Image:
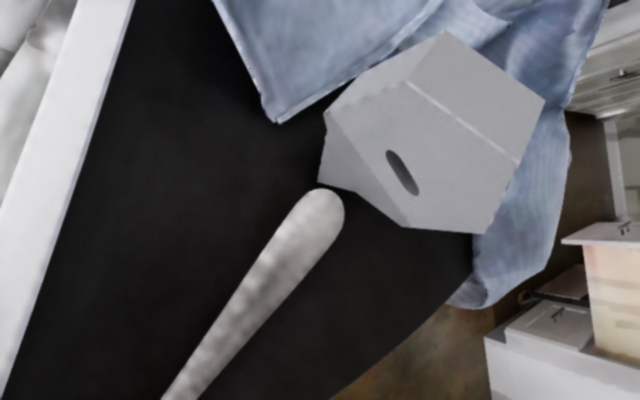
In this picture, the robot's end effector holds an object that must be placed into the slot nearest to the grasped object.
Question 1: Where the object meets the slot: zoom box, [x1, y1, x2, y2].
[220, 60, 520, 360]
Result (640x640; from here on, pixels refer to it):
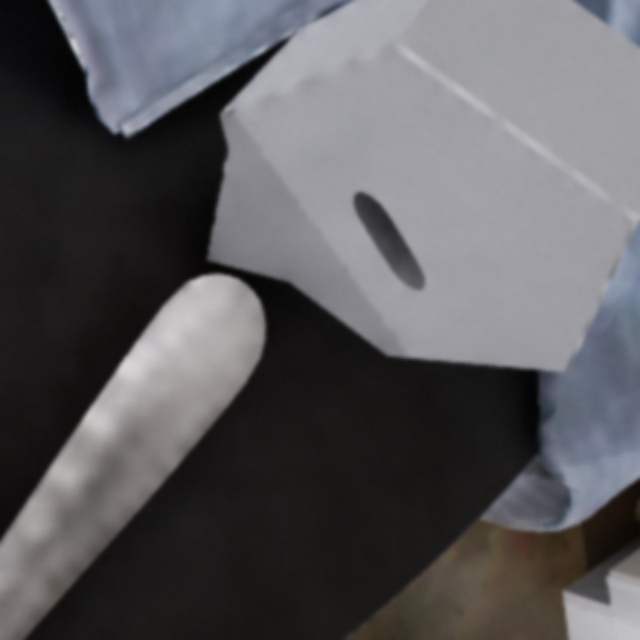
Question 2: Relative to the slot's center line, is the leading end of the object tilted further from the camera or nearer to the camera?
Nearer
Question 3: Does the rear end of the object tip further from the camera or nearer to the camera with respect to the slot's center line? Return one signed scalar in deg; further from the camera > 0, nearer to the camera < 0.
+7
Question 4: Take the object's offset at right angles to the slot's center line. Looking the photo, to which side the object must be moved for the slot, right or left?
Right
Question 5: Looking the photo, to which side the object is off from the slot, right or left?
Left
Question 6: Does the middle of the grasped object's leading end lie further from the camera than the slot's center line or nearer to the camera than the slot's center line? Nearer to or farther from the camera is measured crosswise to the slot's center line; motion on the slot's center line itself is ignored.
Further
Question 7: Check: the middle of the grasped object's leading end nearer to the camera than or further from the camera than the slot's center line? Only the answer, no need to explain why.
Further
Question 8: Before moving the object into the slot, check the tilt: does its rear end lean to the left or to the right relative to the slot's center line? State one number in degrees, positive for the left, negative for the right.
+1
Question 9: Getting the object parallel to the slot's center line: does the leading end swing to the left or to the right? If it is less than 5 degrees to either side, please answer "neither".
neither
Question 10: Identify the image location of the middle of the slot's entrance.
(390, 243)
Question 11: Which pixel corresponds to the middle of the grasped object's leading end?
(249, 289)
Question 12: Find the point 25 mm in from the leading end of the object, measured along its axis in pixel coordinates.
(160, 404)
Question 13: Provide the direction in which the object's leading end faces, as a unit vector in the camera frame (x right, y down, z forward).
[0.59, -0.75, 0.29]
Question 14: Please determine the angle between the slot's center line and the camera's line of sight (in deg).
52
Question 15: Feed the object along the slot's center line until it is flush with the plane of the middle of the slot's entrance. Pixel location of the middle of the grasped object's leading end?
(295, 228)
